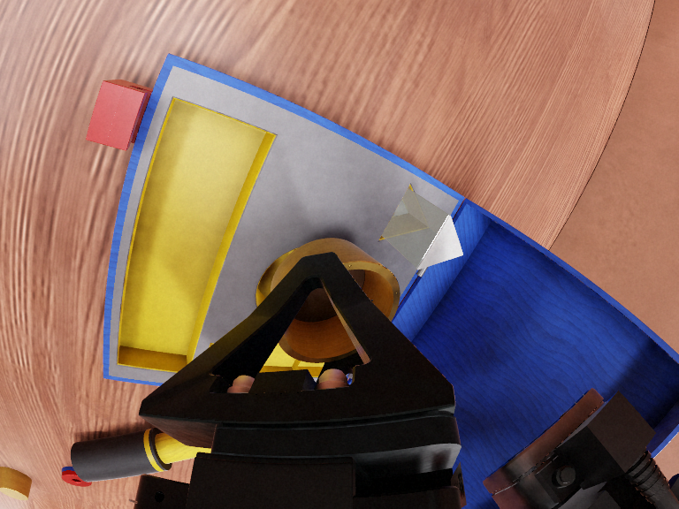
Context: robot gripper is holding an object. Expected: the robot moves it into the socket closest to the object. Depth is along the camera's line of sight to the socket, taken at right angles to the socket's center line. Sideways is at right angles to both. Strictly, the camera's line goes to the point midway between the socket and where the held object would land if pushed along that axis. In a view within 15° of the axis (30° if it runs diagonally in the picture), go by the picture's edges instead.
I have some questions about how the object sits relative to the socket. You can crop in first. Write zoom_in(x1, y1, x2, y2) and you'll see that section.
zoom_in(220, 120, 460, 360)
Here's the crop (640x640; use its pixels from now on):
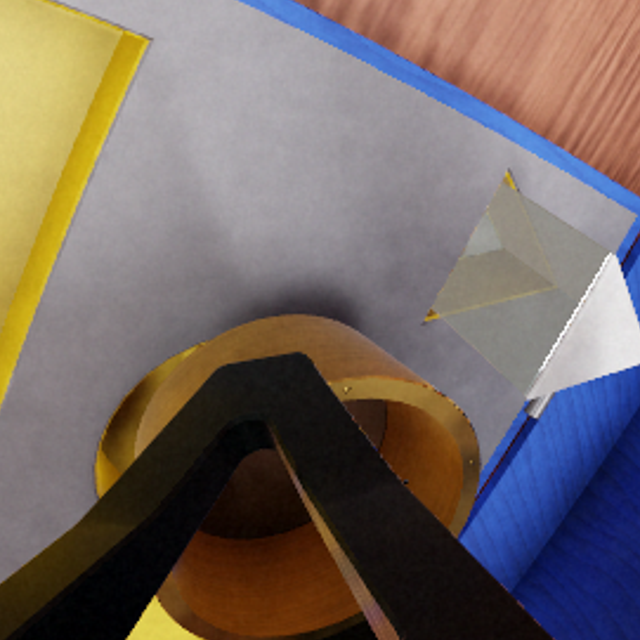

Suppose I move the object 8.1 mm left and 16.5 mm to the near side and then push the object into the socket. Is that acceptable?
Not yet. That move goes the wrong way. Move the object 8.1 mm left and 16.5 mm to the far side. Then guide it straight in.

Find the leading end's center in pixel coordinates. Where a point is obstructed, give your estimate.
x=269, y=434

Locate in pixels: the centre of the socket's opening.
x=233, y=456

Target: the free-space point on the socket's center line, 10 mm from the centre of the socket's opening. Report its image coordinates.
x=250, y=485

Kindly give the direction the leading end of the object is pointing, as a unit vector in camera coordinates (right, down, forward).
[-0.38, -0.52, 0.76]

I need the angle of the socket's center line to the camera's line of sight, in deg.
42.7

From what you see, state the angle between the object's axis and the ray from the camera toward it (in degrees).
42.6

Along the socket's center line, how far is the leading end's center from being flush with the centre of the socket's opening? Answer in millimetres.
17.6 mm

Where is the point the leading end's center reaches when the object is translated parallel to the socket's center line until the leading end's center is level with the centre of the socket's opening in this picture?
x=237, y=383

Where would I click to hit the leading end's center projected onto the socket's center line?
x=263, y=510
